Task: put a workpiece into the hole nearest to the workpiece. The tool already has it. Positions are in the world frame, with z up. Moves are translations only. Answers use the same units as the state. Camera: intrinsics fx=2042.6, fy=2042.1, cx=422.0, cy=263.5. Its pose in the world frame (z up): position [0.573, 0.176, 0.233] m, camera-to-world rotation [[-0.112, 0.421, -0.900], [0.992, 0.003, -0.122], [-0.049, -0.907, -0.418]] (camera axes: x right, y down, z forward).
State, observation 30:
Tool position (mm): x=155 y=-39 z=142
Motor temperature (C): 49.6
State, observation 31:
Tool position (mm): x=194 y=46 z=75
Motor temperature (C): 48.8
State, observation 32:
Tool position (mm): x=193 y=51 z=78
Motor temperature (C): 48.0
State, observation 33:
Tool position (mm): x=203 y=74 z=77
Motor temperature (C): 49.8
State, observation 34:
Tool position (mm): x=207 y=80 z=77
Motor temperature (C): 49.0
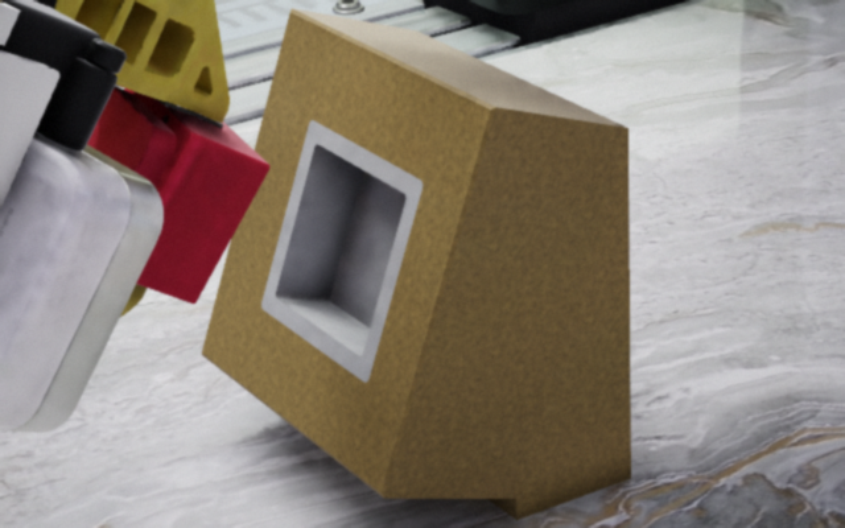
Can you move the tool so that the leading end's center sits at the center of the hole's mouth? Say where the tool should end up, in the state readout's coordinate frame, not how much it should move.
x=188 y=104 z=59
